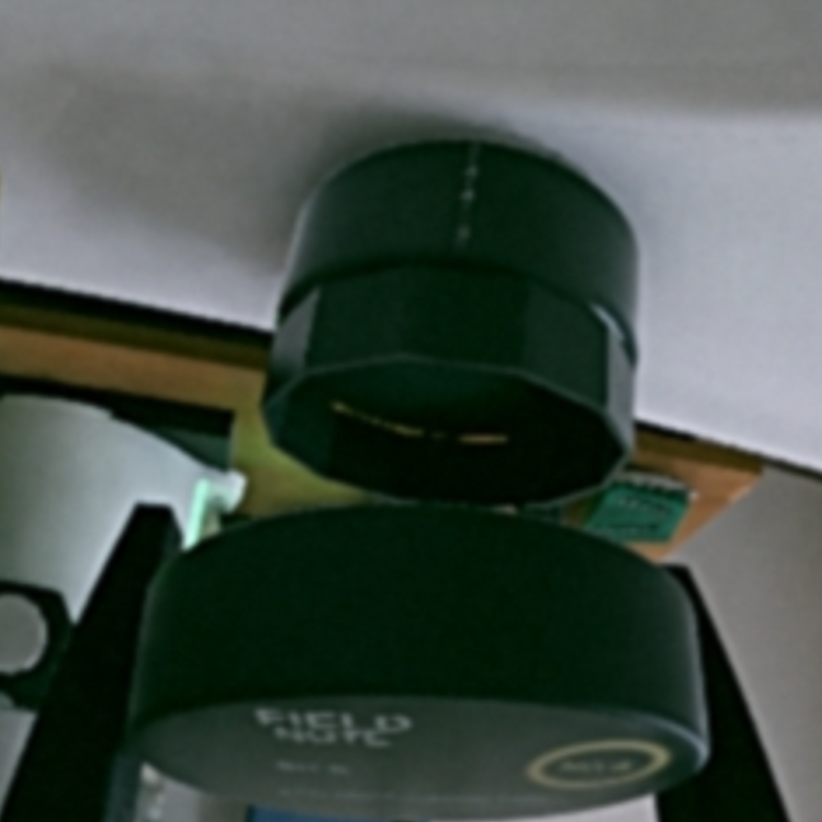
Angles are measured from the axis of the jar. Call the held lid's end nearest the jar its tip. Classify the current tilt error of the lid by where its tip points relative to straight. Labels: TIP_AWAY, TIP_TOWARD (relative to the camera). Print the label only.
TIP_AWAY
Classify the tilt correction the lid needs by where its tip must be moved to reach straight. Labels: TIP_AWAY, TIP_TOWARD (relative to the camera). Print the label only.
TIP_TOWARD
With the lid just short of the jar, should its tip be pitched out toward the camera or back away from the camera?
Out toward the camera
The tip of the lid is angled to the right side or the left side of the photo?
It is angled to the left side.
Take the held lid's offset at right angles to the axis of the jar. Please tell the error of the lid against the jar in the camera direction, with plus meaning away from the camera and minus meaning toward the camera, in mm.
-25.3 mm
